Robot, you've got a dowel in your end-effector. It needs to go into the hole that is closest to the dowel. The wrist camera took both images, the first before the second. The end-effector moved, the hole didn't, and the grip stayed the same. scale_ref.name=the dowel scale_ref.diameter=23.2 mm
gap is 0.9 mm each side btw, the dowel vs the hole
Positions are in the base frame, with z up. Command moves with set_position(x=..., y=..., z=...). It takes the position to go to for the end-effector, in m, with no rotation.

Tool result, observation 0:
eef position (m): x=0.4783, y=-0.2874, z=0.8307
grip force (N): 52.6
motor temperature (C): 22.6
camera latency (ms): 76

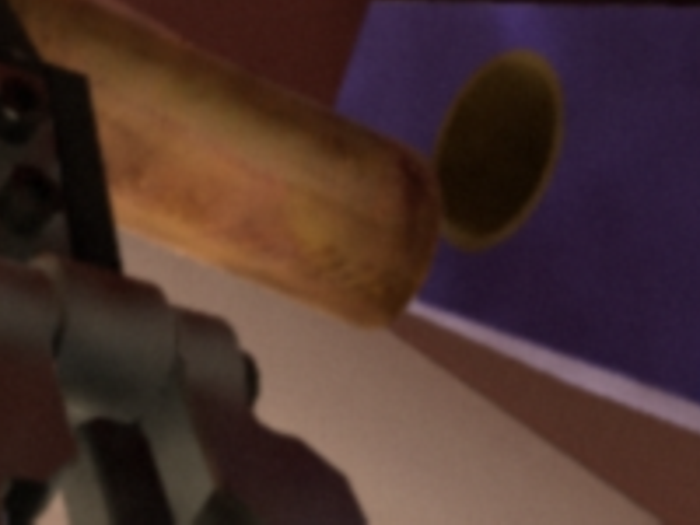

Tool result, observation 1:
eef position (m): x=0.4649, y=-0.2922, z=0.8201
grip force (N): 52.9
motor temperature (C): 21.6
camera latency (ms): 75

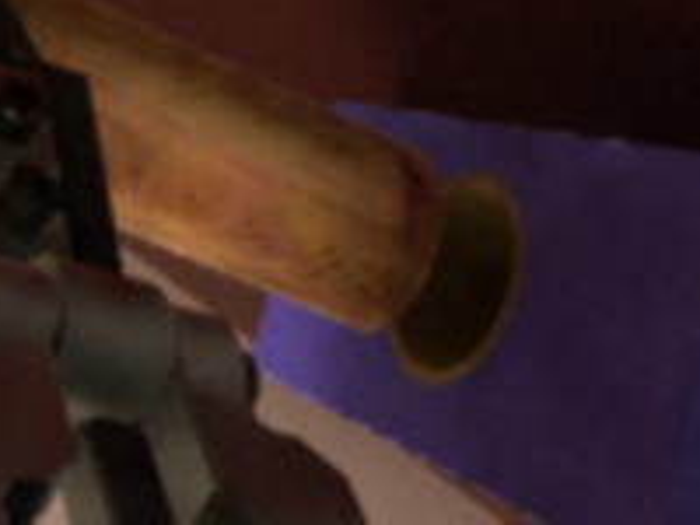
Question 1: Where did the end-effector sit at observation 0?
x=0.4783, y=-0.2874, z=0.8307
